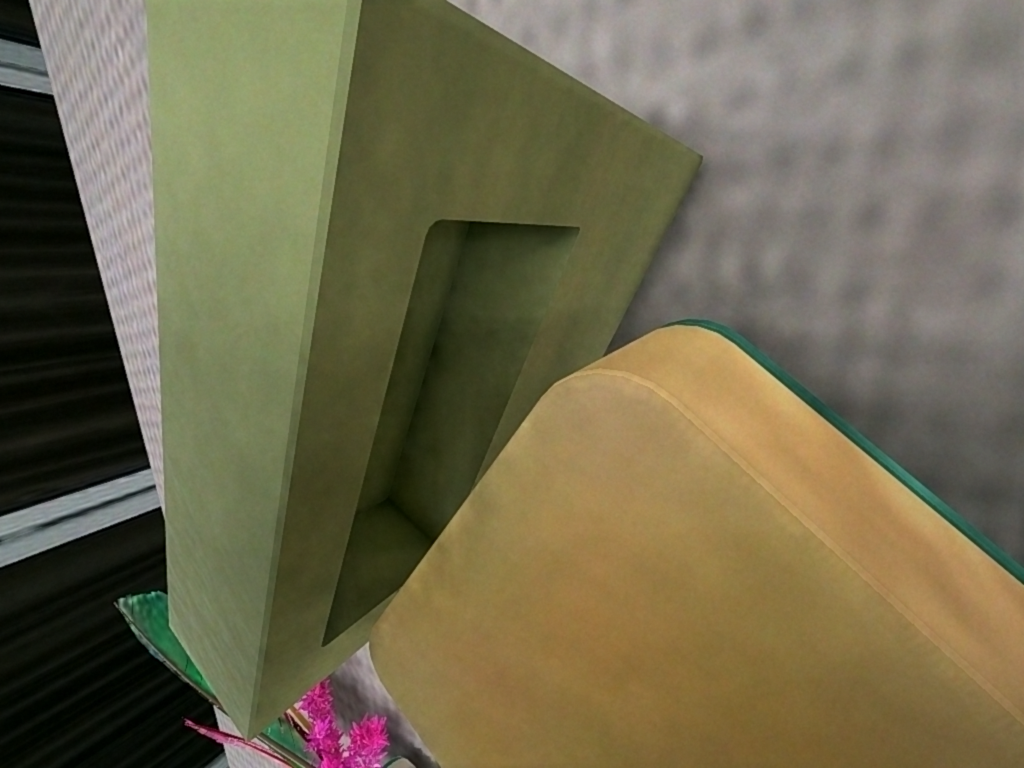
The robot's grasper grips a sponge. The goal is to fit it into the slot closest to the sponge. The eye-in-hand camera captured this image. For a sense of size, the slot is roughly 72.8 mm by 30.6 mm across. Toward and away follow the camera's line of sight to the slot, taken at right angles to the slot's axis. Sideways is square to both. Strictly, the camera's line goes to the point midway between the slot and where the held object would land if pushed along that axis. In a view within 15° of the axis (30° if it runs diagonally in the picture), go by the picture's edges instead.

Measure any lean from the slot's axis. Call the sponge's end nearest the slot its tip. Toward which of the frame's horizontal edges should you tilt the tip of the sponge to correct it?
Toward the bottom edge
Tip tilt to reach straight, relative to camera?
8.0° away from the camera.
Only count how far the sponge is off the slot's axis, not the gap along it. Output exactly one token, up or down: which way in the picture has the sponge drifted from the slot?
up
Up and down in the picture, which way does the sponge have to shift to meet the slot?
Down
